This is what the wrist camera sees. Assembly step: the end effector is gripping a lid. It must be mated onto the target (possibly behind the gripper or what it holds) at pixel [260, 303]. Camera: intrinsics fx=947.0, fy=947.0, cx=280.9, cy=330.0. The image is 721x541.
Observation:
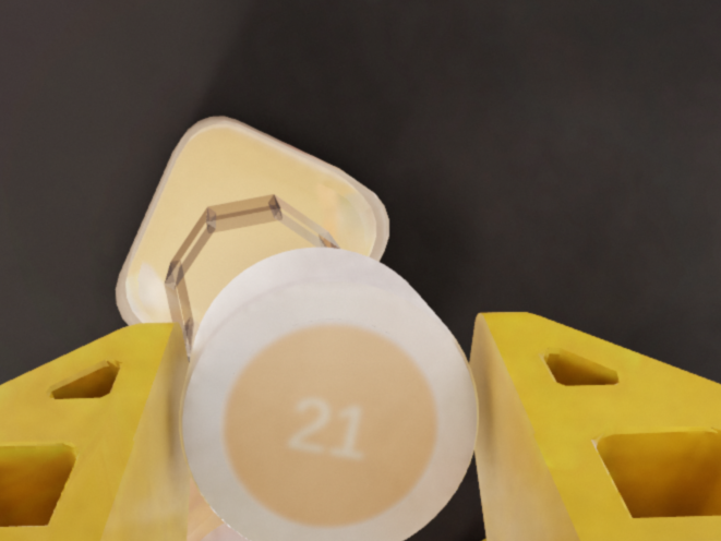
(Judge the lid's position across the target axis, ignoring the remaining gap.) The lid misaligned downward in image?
Yes

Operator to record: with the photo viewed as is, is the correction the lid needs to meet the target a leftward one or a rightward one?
Leftward

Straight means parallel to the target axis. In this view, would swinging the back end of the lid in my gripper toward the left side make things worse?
Yes
